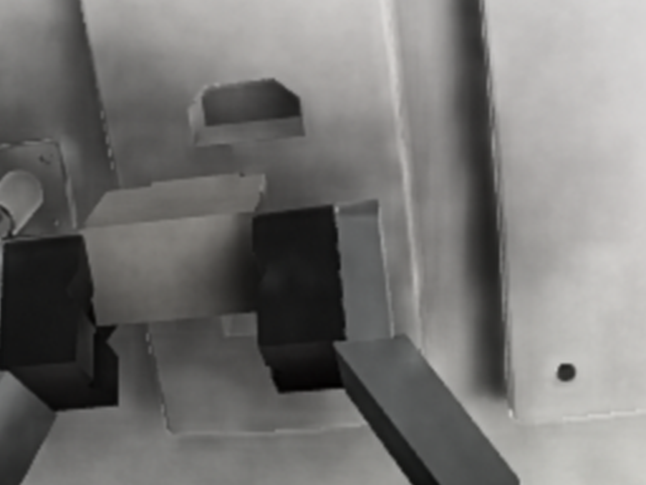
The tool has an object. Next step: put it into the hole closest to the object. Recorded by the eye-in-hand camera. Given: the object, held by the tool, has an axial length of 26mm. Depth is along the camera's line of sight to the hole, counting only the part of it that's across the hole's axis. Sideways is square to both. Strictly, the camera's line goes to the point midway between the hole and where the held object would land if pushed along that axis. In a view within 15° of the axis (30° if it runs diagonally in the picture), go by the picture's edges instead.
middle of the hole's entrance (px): [244, 112]
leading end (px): [200, 205]
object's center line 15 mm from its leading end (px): [186, 240]
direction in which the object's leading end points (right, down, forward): [0.11, -0.26, 0.96]
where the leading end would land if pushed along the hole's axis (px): [233, 136]
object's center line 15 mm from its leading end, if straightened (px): [180, 249]
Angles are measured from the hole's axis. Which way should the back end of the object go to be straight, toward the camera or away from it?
Away from the camera, by 6°.
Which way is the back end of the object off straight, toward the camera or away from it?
Toward the camera, by 6°.
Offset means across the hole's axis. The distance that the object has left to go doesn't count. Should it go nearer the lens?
Yes
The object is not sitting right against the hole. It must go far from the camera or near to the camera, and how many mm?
Near to the camera, by 4.7 mm.
